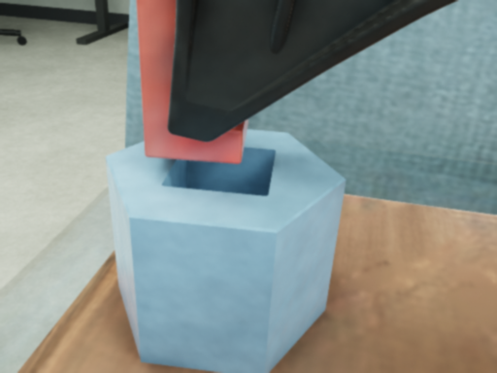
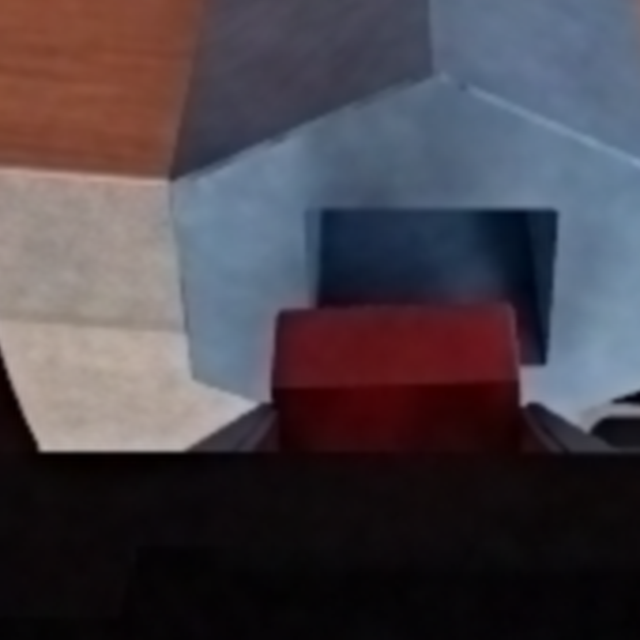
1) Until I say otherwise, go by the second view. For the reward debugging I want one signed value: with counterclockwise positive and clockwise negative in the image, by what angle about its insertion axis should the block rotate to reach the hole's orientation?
-3°

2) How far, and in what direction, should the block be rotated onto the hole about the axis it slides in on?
3 degrees clockwise

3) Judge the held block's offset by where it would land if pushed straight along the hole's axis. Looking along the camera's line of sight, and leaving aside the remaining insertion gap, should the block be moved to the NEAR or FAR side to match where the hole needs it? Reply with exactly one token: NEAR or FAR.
NEAR

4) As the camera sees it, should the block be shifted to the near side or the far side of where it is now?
the near side

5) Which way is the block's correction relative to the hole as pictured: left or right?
Right

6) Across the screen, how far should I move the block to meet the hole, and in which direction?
4.1 mm to the right

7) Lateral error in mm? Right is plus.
-4.1 mm
